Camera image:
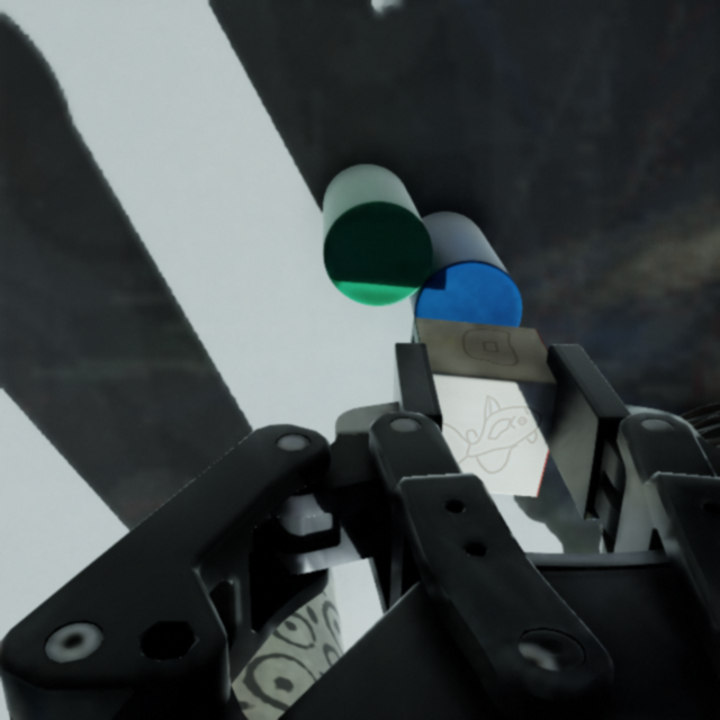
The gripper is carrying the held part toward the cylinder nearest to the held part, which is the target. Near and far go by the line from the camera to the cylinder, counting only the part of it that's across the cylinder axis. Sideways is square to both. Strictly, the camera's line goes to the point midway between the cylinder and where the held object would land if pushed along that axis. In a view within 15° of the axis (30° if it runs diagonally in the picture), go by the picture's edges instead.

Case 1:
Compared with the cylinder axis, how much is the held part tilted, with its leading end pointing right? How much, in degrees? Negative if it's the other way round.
+2
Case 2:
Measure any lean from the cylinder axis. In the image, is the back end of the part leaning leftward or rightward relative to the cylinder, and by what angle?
Leftward, 2°
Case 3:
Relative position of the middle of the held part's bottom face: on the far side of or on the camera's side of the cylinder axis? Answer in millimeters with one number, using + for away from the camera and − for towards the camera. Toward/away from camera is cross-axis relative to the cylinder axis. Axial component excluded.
+7.0
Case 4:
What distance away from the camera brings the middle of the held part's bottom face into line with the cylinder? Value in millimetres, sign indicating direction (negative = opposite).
-7.0
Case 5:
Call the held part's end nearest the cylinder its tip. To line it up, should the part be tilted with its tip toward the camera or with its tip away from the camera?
Tilt it 3° with its tip away from the camera.
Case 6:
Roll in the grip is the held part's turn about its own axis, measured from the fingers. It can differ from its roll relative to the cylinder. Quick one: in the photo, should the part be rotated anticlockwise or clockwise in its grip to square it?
It should be rotated anticlockwise in its grip.
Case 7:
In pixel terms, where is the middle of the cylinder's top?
(468, 313)
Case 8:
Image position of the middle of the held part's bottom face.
(464, 375)
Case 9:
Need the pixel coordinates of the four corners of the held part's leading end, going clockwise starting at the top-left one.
(414, 315), (536, 327), (512, 430), (397, 420)
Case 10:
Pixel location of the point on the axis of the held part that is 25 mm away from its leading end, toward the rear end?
(480, 427)
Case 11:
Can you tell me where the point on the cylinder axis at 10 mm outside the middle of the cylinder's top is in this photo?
(474, 326)
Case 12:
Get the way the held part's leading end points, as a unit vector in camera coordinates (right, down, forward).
[-0.02, -0.45, 0.89]
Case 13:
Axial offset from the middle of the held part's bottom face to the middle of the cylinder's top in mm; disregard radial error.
20.6 mm
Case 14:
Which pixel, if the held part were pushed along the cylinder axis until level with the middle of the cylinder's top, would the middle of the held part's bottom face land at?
(453, 345)
